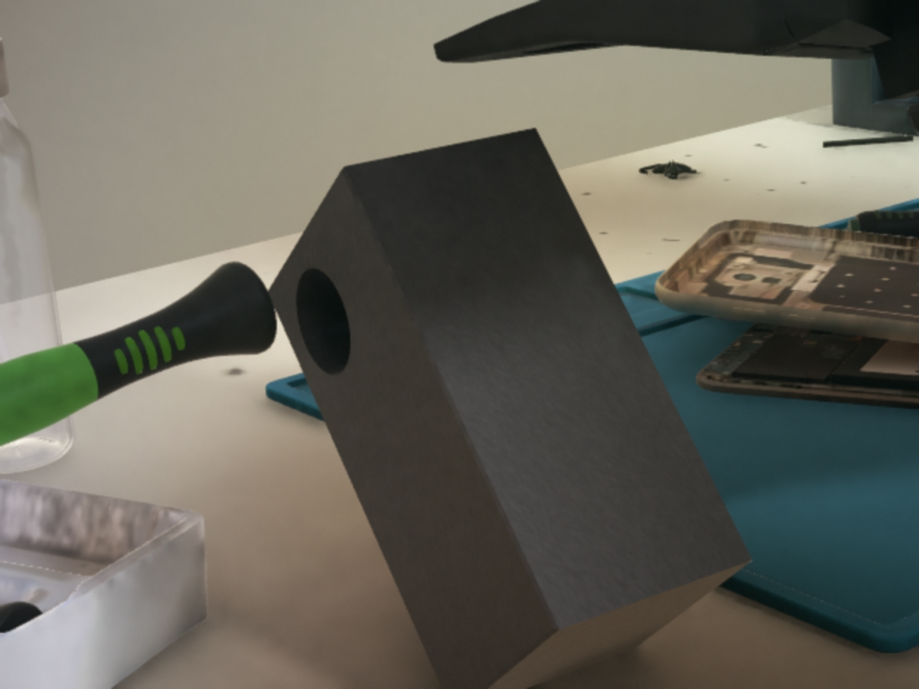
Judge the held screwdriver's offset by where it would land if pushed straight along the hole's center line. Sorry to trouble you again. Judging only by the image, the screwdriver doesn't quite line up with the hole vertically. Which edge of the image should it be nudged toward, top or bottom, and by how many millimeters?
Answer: Bottom, 6.3 mm
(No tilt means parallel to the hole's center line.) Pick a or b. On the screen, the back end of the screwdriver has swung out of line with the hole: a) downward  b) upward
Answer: a
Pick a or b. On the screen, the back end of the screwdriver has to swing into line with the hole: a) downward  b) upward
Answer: b
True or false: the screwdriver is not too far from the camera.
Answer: False
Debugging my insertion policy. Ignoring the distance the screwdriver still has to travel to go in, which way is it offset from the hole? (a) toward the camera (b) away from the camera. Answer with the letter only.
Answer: b
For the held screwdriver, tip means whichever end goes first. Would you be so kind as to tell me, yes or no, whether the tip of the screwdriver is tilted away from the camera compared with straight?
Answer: Yes
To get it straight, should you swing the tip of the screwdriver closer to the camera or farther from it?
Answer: closer
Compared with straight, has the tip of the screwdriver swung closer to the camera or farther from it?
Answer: farther
